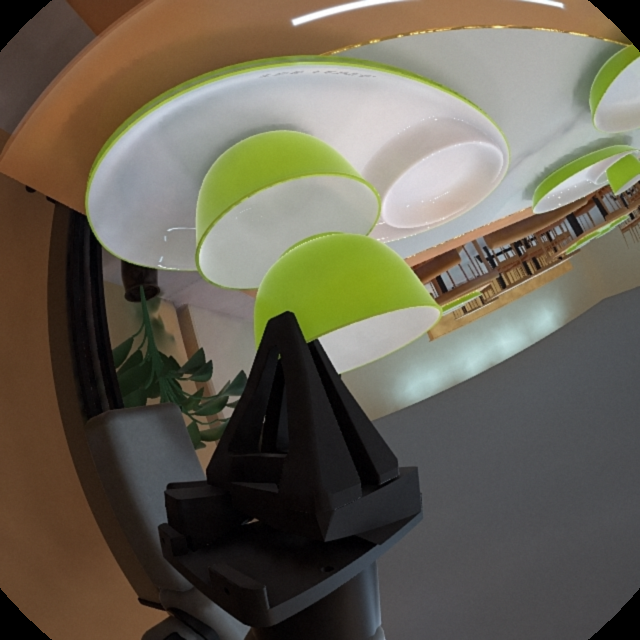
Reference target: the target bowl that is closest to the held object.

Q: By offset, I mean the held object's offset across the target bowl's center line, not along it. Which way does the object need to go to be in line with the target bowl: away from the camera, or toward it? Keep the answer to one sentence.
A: It needs to go toward the camera.
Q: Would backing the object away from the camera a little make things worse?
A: Yes
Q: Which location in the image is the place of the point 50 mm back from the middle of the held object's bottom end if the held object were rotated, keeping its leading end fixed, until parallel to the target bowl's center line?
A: [347, 330]
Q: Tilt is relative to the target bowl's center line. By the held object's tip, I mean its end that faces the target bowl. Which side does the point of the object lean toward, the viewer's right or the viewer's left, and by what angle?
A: The viewer's right, 2°
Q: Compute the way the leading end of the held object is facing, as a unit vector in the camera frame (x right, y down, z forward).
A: [-0.32, -0.88, 0.34]
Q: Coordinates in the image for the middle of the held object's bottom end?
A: [318, 262]
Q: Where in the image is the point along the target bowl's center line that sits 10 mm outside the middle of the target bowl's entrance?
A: [298, 257]
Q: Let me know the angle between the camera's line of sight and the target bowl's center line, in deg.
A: 62°
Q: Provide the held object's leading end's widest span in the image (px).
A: 91 px
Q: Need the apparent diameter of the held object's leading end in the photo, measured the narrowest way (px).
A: 47 px
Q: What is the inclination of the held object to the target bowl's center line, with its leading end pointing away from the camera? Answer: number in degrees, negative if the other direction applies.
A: 8
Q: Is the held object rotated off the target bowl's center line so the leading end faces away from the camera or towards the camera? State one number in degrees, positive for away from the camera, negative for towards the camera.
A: 8
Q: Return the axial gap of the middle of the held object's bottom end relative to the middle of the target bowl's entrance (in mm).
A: 5 mm
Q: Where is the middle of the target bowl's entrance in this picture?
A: [292, 243]
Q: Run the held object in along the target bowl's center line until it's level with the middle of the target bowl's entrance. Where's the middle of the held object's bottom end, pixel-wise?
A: [315, 255]
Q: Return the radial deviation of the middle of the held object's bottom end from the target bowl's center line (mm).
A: 30 mm
